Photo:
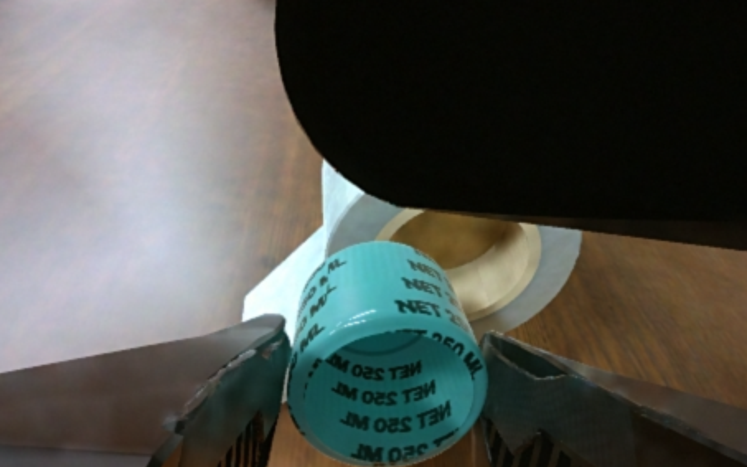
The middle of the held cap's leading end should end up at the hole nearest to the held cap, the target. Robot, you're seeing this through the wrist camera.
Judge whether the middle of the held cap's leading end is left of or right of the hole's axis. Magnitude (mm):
Left, 18 mm
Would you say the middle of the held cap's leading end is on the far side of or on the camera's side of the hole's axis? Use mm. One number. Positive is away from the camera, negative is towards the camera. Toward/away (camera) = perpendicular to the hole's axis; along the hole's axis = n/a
-5
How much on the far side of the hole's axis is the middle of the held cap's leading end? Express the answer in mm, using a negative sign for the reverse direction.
-5
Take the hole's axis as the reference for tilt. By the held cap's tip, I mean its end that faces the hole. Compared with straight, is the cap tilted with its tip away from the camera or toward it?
It's tilted with its tip away from the camera.
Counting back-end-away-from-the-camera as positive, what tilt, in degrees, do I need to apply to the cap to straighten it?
12 degrees
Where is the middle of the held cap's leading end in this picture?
(376, 304)
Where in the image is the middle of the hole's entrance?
(454, 264)
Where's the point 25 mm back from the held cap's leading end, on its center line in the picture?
(388, 387)
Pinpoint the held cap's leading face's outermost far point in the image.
(391, 362)
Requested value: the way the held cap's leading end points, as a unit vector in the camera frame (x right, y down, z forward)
[-0.11, -0.46, 0.88]
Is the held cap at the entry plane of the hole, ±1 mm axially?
No
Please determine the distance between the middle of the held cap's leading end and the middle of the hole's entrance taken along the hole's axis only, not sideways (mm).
13 mm
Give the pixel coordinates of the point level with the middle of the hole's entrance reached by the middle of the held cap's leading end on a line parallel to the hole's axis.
(372, 264)
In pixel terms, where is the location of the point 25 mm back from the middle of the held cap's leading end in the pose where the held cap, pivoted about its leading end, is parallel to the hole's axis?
(389, 408)
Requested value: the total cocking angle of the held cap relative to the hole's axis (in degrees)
12 deg
